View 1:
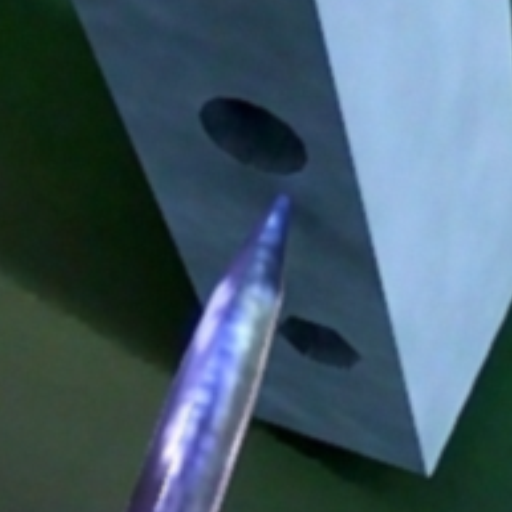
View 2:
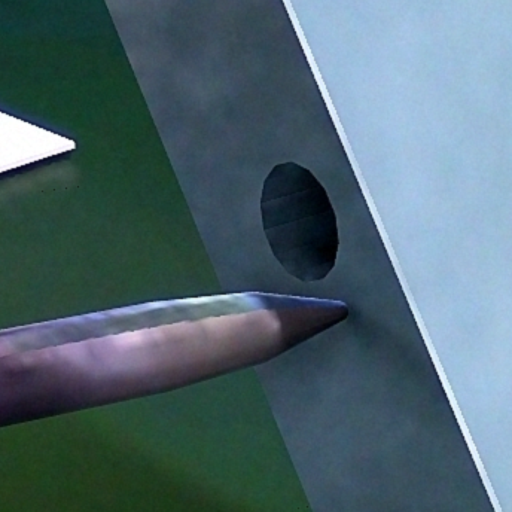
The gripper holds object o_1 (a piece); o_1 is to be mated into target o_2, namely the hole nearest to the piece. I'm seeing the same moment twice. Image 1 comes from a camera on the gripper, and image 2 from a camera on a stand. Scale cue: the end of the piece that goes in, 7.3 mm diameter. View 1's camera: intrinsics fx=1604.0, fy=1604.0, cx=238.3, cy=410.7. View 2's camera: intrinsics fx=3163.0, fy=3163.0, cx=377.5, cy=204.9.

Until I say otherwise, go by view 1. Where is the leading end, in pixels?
[282, 199]
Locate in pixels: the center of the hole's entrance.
[253, 136]
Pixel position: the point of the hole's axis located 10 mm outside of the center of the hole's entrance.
[210, 213]
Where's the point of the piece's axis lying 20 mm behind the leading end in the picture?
[227, 351]
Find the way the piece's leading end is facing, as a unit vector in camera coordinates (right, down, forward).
[0.29, -0.84, 0.45]
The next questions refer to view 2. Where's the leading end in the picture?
[341, 310]
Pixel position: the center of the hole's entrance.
[298, 222]
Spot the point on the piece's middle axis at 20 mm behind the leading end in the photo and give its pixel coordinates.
[192, 340]
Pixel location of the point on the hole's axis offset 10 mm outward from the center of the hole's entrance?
[218, 246]
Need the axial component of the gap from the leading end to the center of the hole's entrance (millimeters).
0.5 mm
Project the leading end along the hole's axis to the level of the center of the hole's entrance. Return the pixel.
[345, 309]
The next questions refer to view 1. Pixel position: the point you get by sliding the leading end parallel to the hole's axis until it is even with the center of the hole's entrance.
[284, 196]
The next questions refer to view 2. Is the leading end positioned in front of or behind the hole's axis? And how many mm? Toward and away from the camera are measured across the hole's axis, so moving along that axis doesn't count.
in front, 3.1 mm
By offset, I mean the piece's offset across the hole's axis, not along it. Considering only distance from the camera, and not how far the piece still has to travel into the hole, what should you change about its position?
Move it farther from the camera
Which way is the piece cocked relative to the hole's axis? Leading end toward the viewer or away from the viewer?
away
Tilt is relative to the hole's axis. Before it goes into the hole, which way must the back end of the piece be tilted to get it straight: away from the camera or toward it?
The back end must be tilted 9° away from the camera.
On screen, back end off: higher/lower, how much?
Higher, 5°
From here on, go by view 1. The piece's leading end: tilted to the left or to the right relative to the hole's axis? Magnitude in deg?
left, 7°
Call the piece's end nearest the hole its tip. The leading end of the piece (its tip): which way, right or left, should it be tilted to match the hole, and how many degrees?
Right, 7°
